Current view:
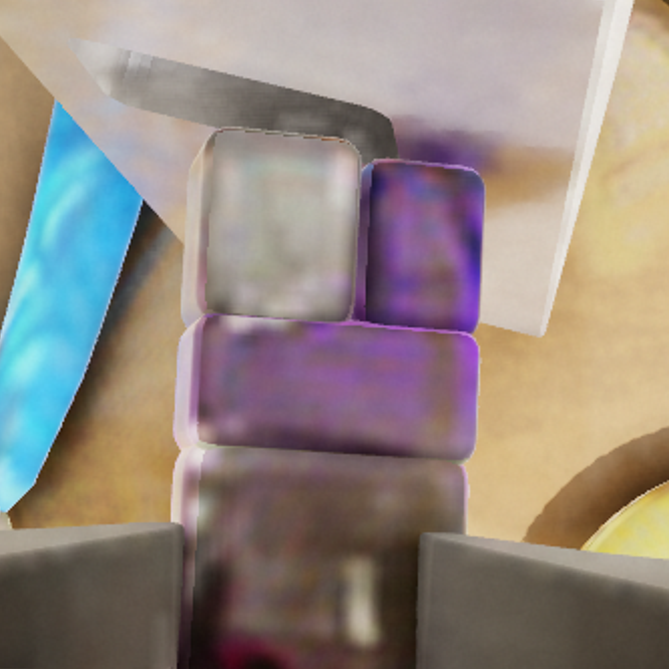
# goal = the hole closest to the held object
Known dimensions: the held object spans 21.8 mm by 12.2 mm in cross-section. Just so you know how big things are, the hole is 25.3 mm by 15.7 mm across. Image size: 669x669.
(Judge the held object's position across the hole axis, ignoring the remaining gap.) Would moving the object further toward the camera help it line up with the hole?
No

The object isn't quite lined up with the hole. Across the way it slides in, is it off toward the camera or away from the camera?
toward

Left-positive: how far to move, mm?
7.9 mm

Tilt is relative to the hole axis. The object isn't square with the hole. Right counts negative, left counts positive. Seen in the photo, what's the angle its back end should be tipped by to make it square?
13°
